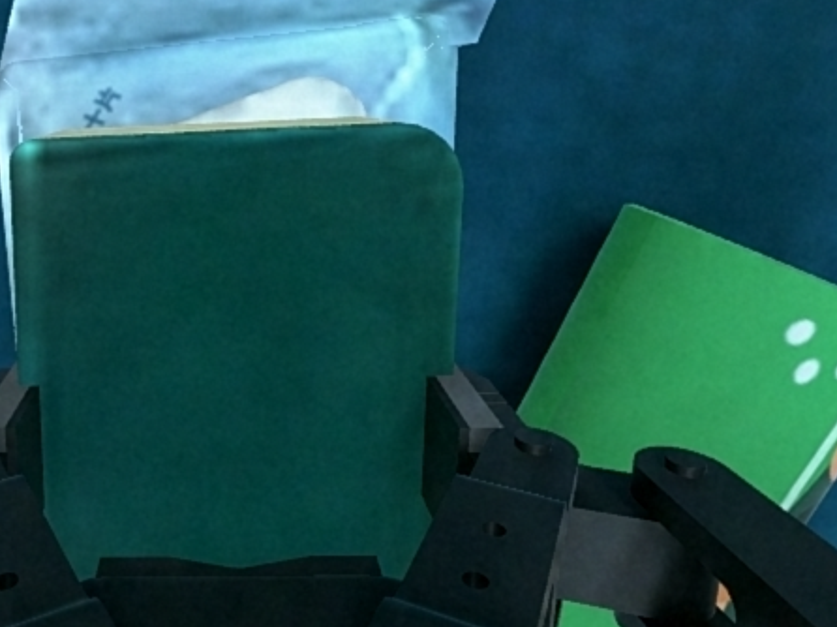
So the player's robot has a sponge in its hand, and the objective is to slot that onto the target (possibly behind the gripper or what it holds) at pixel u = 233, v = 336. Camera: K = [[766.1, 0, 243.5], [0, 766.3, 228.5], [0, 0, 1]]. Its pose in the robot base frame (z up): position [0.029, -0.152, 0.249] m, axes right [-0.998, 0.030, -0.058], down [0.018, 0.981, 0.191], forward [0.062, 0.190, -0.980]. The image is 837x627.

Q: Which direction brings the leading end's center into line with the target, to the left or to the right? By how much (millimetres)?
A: 0.3 mm left
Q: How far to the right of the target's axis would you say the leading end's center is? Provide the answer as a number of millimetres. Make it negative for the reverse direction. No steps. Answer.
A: 0.3
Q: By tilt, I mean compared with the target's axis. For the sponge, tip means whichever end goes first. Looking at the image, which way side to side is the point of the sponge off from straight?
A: Left
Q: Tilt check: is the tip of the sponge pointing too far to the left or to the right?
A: left
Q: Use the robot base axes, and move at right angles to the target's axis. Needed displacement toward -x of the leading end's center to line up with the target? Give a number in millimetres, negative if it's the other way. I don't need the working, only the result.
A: -0.2
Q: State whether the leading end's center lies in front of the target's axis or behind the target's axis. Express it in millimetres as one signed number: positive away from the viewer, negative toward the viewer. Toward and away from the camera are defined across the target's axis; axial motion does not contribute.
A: 0.3
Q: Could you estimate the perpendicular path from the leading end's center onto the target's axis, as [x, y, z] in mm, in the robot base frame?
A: [0.2, -0.4, 0.0]
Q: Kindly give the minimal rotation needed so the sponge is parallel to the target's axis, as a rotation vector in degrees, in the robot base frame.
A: [-1, 7, 0]
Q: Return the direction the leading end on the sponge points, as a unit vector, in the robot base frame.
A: [0.13, 0.01, -0.99]
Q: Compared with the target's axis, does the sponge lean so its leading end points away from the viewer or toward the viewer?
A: Away
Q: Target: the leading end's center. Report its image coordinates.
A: (228, 364)
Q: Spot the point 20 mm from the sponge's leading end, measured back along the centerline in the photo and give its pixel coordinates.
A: (233, 401)
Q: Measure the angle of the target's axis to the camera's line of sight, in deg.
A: 19.4
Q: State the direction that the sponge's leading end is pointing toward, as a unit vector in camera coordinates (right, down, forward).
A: [-0.07, -0.17, 0.98]
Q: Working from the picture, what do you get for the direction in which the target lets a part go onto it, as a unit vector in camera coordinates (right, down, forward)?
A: [0.06, -0.19, 0.98]
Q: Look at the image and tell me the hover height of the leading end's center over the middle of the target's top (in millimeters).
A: 18.2
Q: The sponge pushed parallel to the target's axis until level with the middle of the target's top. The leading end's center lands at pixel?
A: (233, 337)
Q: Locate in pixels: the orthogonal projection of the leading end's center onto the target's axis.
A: (227, 363)
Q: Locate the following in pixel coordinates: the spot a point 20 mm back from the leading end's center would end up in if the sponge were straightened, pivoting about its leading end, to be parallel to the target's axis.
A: (220, 402)
